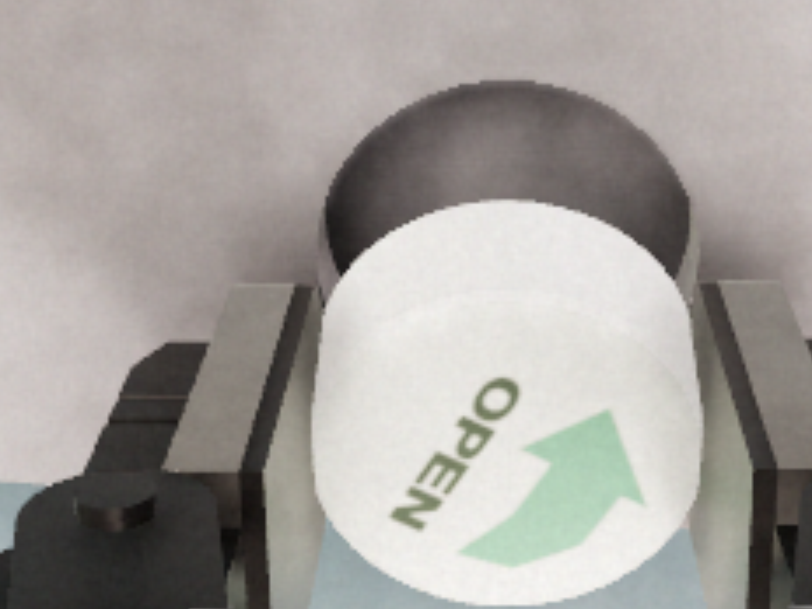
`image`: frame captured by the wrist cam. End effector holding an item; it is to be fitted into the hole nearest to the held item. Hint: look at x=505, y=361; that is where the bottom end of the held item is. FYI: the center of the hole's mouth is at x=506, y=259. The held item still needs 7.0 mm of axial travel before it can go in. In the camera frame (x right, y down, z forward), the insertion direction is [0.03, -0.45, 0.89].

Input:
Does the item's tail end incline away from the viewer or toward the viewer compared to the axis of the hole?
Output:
Away
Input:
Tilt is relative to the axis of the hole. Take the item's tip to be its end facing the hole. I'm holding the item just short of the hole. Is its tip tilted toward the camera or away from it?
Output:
Toward the camera.
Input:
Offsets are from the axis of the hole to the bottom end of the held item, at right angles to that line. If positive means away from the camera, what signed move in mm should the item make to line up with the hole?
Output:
-6.2 mm
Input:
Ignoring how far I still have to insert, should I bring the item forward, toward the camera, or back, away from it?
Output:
I should bring it forward.
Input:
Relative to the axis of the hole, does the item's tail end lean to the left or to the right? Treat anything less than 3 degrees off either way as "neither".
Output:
neither
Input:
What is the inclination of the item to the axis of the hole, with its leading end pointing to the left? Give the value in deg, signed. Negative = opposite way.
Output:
+1
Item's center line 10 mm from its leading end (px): x=506, y=434
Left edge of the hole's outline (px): x=316, y=257
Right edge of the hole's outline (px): x=698, y=262
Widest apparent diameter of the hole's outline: 381 px
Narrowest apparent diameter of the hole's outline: 341 px
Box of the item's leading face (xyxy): [316, 199, 695, 506]
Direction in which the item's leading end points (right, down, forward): [0.02, -0.56, 0.83]
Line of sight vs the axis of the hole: 26 degrees
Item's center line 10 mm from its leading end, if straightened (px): x=504, y=421
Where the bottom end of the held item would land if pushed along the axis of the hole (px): x=506, y=322
